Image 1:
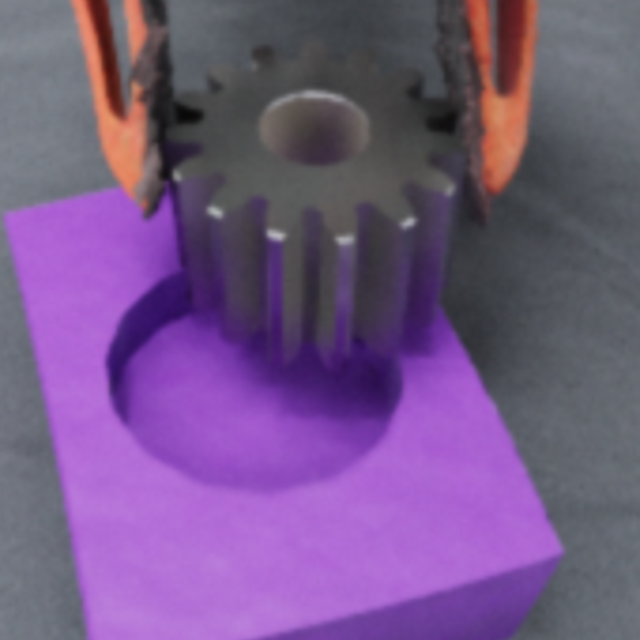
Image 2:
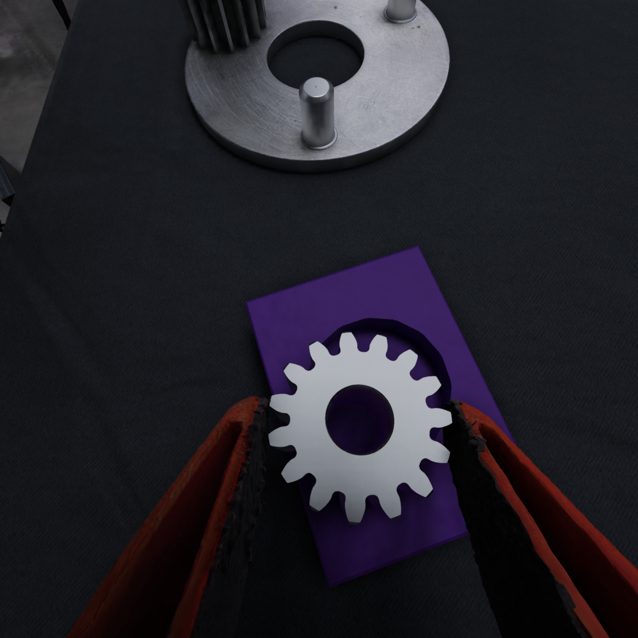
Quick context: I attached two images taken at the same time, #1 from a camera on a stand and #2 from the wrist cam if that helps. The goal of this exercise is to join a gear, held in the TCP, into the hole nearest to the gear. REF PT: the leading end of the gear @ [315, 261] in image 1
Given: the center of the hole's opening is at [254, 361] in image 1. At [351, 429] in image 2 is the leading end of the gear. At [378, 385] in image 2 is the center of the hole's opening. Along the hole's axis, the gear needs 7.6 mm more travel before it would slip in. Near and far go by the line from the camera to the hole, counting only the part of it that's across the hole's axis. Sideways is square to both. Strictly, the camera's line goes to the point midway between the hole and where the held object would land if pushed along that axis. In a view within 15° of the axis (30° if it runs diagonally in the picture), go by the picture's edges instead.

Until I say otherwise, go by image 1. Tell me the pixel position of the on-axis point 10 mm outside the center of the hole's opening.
[256, 315]

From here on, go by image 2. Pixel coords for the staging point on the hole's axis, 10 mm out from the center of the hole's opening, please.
[381, 380]

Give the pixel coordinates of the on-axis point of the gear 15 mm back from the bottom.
[355, 423]

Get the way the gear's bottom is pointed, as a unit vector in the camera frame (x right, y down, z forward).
[0.01, 0.37, 0.93]

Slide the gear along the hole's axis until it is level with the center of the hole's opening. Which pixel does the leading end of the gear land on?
[350, 430]

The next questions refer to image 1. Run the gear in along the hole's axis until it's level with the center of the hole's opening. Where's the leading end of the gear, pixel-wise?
[312, 296]

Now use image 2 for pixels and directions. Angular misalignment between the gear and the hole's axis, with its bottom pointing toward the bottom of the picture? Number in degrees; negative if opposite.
3

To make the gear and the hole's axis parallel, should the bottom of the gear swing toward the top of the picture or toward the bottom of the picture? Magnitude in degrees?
3° up

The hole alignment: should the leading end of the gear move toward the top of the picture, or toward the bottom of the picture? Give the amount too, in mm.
14 mm up

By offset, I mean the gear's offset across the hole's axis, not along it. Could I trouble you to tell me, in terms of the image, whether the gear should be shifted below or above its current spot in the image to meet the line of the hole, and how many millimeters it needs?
Above, 14 mm

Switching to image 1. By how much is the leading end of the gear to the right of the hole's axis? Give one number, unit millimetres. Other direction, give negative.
8

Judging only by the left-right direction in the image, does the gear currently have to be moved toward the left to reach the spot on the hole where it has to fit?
Yes

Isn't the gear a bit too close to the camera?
No

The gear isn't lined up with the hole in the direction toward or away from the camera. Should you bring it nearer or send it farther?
Nearer

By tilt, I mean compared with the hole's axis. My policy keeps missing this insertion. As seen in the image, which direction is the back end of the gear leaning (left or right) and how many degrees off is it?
Left, 2 degrees

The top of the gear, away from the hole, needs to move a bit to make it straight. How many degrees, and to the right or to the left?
2° to the right
